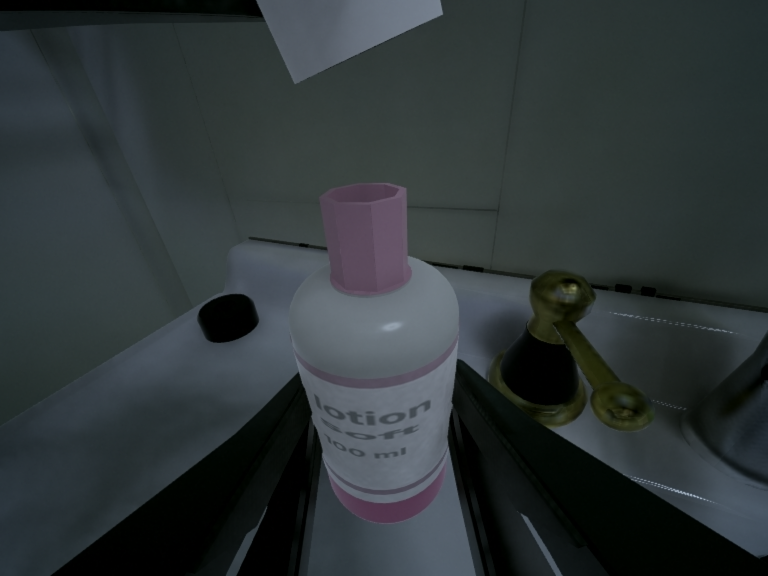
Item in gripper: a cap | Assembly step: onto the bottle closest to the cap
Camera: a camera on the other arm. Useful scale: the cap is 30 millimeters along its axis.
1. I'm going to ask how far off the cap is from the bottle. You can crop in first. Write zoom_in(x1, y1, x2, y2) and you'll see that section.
zoom_in(250, 0, 570, 320)
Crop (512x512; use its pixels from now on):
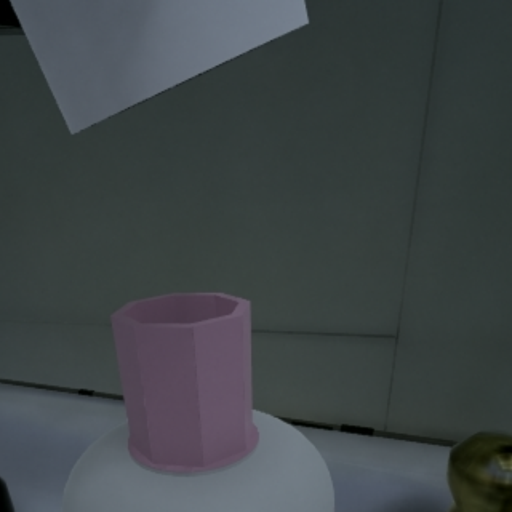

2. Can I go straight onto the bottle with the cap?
Not yet. Swing the cap's upper end 17.3° to the right and 5.9° further from the camera, pivoting on its lower end. Shift the cap 2.6 mm to the left and 8.4 mm further from the camera. Then push it straight on.

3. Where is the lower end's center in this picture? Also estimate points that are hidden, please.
(184, 81)

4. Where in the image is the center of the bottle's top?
(180, 307)

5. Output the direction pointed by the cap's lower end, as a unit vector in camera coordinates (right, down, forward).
[0.35, 0.74, 0.58]

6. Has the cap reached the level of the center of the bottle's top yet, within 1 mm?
no

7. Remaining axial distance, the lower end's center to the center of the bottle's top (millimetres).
22.9 mm

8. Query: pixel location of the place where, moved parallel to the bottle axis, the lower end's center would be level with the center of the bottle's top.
(202, 323)
